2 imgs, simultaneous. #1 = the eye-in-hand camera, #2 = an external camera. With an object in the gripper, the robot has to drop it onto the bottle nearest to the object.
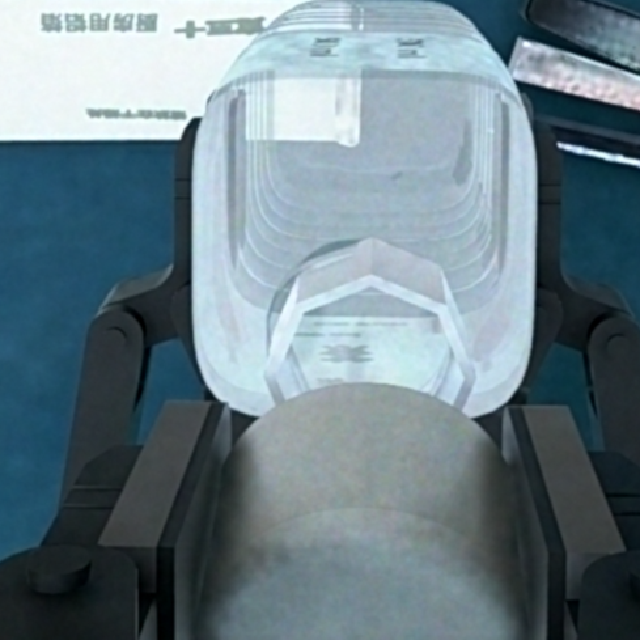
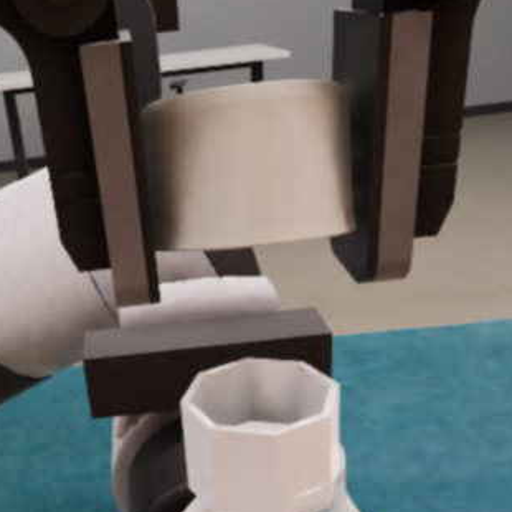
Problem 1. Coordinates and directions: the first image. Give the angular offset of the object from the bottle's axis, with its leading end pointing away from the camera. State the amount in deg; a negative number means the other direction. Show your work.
Leading end at [365, 510]
10 mm back along its center line: [363, 577]
If it were straight, that would be at [364, 556]
The difference has a component of 22.1 px away from the camera
At about 9.55 px/mm, that's 22.1 / 9.55 = 2.3 mm
Its rear end leans asin(2.3 / 10) = 13° that way, so its leading end points towards the camera
Answer: -13
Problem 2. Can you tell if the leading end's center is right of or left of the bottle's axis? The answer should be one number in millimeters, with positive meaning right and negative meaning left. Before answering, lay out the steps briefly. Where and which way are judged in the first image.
Leading end at [365, 510], bottle at [369, 378]
Gap along the axis ≈ 25.0 mm
Pushed straight on, it lands at [368, 417]
Its miss has a component of 0.6 px left
Scale that way ≈ 8.0 px/mm
Offset = 0.6 / 8.0 = 0.1 mm
Answer: -0.1
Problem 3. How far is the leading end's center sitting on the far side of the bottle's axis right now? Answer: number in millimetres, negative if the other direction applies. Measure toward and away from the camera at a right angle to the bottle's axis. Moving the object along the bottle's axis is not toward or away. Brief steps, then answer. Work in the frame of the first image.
The first image: leading end at [365, 510], bottle at [369, 378]
The second image: leading end at [249, 238], bottle at [259, 392]
Let g be the gap along the axis, d the offset away from the first image's camera, and s the offset to the right in the first image
s ≈ -0.1 mm
In the first image it looks 13.6 mm out along the axis: 0.36 g + 0.93 d = 13.6
In the second image it looks 24.2 mm out along the axis: 0.87 g + 0.49 d - 0.07 s = 24.2
Solving: g = 25.0 mm, d = 4.9 mm
Answer: +4.9
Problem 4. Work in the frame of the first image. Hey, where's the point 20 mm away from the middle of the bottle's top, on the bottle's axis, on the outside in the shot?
[368, 445]
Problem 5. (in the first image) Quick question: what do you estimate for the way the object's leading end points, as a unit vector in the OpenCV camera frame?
[0.01, -0.33, 0.94]
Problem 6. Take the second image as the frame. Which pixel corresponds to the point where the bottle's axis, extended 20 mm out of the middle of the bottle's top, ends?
[255, 279]
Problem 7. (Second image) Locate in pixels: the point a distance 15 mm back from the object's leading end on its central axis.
[242, 139]
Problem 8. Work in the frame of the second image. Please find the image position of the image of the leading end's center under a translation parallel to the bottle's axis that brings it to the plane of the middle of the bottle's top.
[255, 378]
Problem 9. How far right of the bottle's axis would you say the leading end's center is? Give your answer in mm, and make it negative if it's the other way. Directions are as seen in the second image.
-0.6
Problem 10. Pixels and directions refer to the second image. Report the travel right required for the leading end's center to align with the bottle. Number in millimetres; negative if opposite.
+0.6
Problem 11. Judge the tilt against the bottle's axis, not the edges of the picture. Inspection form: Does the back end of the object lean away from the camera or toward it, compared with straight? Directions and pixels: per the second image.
The back end leans 13° away from the camera.
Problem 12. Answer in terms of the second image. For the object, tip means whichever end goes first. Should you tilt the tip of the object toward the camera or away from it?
away
